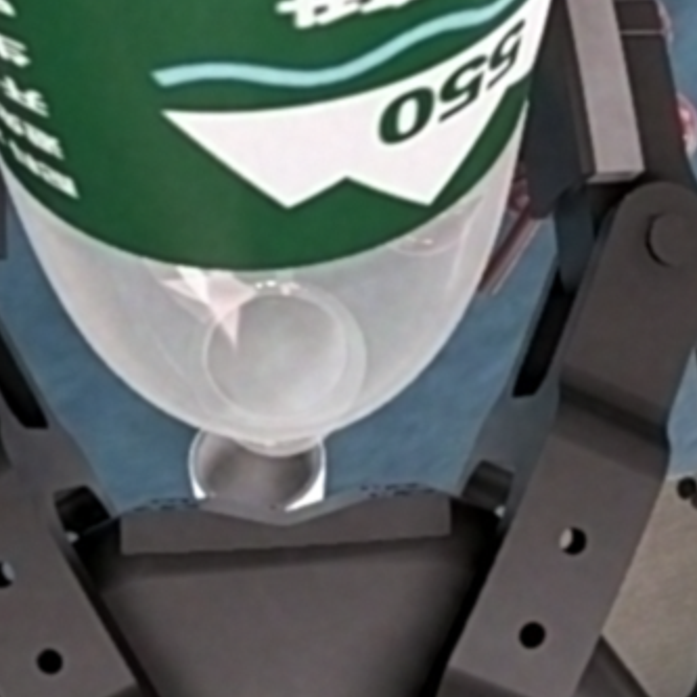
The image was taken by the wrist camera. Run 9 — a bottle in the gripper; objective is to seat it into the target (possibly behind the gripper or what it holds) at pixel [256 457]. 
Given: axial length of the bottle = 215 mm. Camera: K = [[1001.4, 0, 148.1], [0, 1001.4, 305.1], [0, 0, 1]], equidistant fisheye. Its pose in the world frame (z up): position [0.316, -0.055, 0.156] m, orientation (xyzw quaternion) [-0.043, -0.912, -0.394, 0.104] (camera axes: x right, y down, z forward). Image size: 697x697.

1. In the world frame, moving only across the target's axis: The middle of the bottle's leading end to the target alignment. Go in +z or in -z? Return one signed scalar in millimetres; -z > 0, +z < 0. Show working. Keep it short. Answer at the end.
Move right ≈ -5.8 mm, along [-0.96, -0.14, 0.24]
Move away from the camera ≈ 8.0 mm, along [-0.23, -0.04, -0.97]
z: -5.8 × 0.24 + 8.0 × -0.97 = -9.2 mm
Final answer: 9.2
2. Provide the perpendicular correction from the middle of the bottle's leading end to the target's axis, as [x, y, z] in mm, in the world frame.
[3.7, 0.5, -9.1]
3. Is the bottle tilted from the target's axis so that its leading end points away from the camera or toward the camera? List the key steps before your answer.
If it were straight, the bottle would be seen about 36° from end-on
It's seen about 23° from end-on
Its back end leans 36 - 23 = 13° toward the camera, so its leading end points away from the camera
Final answer: away
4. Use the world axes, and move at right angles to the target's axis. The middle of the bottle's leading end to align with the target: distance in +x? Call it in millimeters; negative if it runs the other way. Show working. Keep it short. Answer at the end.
Move right ≈ -5.8 mm, along [-0.96, -0.14, 0.24]
Move away from the camera ≈ 8.0 mm, along [-0.23, -0.04, -0.97]
x: -5.8 × -0.96 + 8.0 × -0.23 = 3.7 mm
Final answer: 3.7
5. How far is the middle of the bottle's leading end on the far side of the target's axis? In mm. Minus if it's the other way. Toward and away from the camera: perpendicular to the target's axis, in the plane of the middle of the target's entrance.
-8.0
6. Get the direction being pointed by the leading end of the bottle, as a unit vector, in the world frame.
[-0.20, 0.96, -0.21]
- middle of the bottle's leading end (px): (279,394)
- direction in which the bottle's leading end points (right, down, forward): [0.14, 0.48, 0.87]
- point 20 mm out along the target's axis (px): (252,409)
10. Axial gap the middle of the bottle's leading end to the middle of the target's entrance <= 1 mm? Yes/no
no
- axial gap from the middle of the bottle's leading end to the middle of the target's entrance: 35.5 mm
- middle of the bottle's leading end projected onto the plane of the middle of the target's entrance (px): (283,485)
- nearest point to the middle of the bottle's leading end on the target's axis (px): (248,365)
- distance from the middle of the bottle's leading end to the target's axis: 9.9 mm
